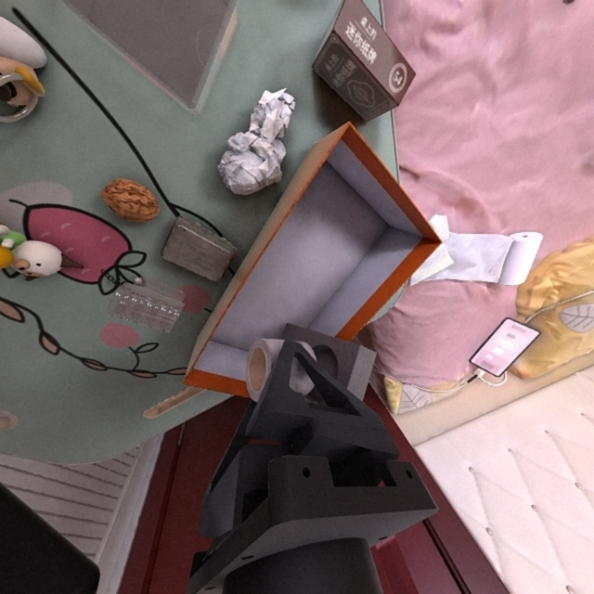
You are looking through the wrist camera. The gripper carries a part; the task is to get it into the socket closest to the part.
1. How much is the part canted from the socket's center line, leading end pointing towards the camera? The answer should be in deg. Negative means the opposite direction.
-1.6
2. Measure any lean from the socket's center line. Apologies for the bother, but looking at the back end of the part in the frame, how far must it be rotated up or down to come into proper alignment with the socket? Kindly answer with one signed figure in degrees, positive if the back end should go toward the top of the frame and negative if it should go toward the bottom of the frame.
+14.1°
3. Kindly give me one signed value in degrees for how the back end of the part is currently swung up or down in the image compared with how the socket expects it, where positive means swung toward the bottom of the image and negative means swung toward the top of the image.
+14.1°
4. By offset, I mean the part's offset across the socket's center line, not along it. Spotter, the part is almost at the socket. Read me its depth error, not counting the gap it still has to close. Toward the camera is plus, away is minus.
-3 mm
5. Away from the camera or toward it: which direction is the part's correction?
Toward the camera.
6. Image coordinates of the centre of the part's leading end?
(300, 367)
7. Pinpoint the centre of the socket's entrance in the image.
(316, 371)
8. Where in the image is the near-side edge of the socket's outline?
(337, 378)
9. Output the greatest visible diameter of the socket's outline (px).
59 px
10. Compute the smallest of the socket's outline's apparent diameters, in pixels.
38 px
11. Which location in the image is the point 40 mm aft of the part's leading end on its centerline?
(260, 368)
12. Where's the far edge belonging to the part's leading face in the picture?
(286, 363)
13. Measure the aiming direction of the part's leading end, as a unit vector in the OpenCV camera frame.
[0.80, 0.19, 0.56]
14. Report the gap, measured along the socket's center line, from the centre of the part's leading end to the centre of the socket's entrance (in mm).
17 mm
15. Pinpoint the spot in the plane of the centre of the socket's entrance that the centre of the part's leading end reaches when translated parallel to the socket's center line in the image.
(314, 371)
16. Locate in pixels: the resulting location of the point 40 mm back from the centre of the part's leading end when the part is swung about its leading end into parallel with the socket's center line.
(262, 355)
